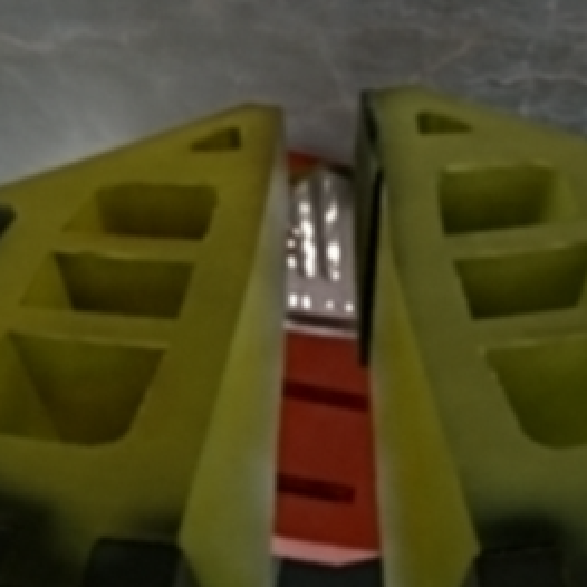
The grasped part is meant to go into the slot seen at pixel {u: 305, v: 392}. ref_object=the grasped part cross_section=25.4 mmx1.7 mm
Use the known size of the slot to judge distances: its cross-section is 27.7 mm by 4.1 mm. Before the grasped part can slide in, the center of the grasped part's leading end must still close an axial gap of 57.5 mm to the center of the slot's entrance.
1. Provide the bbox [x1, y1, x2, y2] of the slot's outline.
[239, 369, 369, 413]
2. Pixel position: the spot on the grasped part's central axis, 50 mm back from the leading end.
(322, 171)
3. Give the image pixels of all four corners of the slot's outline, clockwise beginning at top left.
(243, 369), (369, 395), (367, 413), (239, 387)
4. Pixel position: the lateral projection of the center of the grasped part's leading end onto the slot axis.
(389, 306)
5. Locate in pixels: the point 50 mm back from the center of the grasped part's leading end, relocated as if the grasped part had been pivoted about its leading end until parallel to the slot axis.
(447, 189)
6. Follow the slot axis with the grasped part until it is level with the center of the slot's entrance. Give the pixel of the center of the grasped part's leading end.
(259, 409)
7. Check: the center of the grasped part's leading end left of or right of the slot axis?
Left
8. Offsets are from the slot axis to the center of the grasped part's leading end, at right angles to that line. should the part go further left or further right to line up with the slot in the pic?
further right
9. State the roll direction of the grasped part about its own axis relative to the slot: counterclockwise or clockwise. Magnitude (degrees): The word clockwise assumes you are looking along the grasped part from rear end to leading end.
Clockwise, 1°
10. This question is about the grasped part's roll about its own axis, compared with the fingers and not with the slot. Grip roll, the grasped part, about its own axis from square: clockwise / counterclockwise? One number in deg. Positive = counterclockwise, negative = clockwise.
-10
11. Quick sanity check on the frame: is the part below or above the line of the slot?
Below
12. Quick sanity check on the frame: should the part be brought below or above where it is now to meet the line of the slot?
Above
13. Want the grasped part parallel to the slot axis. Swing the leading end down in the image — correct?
No
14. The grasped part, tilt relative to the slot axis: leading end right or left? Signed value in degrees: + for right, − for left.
15
